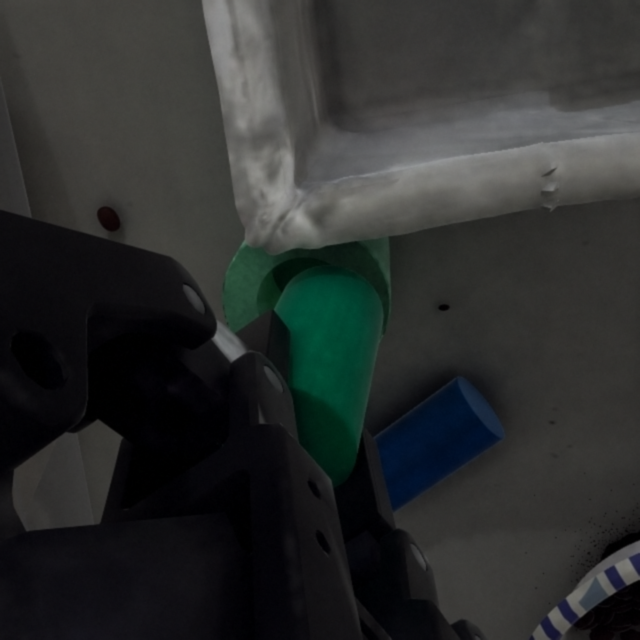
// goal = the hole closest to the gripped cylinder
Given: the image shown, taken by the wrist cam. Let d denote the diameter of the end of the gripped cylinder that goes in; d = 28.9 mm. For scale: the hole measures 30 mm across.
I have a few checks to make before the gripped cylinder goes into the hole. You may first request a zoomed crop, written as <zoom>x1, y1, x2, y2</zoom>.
<zoom>190, 200, 480, 490</zoom>
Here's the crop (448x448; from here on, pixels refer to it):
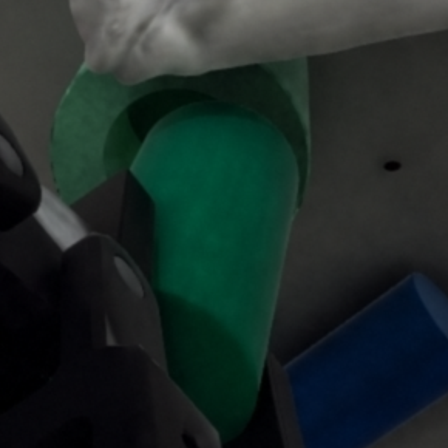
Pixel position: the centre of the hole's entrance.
(178, 161)
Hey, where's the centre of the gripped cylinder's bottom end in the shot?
(217, 174)
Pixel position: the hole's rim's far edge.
(164, 228)
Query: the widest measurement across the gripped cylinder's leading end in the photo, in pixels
162 px
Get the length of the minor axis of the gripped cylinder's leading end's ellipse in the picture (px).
143 px
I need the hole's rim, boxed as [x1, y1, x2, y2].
[103, 88, 254, 229]
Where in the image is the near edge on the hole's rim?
(193, 90)
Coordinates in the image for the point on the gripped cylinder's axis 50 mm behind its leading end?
(163, 335)
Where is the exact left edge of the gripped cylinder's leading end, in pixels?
(139, 155)
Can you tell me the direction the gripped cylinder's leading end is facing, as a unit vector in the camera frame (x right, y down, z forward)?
[0.16, -0.45, 0.88]
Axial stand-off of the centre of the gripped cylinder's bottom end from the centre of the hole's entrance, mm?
19 mm
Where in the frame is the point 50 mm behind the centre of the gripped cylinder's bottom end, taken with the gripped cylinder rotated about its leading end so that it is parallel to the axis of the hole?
(193, 317)
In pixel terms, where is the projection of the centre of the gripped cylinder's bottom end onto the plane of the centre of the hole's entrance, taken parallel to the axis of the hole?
(224, 136)
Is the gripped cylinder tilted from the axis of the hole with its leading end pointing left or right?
Right
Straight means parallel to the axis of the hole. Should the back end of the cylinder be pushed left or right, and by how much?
Right, 4°
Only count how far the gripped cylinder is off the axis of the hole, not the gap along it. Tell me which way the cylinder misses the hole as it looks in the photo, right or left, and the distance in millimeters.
Right, 8 millimeters
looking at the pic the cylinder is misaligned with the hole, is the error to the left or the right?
to the right
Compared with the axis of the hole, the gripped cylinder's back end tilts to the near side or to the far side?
Far side
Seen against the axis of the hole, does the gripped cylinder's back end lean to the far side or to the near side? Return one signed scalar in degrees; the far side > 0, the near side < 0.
5
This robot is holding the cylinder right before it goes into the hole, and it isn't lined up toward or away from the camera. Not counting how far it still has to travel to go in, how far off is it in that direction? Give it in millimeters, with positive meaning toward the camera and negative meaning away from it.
+7 mm
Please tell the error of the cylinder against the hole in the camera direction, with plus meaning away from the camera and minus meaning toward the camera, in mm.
-7 mm
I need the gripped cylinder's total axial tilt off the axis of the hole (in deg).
6 degrees
